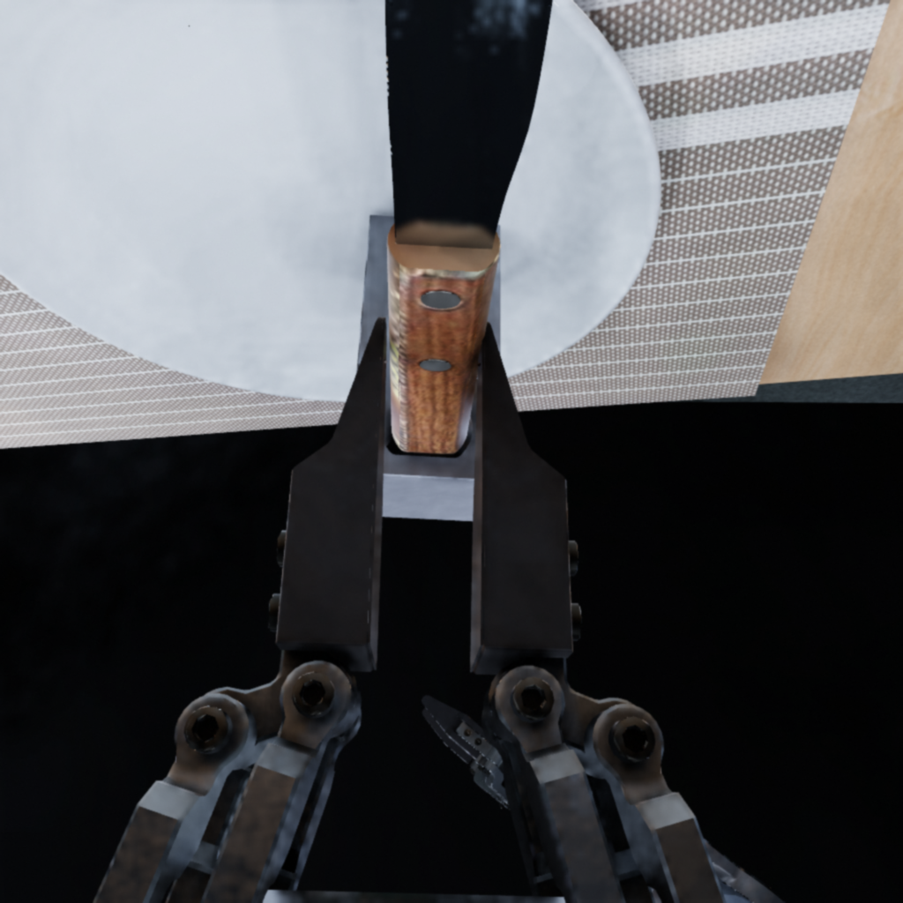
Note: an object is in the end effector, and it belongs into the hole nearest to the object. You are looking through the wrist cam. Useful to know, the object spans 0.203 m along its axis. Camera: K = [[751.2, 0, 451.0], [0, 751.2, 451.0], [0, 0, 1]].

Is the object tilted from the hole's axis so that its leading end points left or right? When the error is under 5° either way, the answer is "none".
none

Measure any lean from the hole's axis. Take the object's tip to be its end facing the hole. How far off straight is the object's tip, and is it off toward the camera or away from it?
9°, away from the camera

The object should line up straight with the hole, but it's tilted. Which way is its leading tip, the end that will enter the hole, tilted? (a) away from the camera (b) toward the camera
a

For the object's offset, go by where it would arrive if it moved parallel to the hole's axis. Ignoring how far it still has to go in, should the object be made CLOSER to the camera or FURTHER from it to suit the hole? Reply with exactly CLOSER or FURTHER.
FURTHER

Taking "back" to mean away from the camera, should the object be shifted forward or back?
back

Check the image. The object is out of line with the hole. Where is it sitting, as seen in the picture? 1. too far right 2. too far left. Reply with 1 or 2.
1

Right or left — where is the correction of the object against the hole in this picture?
Left
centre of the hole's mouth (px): (426, 426)
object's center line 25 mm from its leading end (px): (431, 403)
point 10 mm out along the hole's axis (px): (428, 409)
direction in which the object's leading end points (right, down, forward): [-0.05, 0.24, 0.97]
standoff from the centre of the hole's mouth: 2.1 mm
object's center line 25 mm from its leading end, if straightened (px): (435, 387)
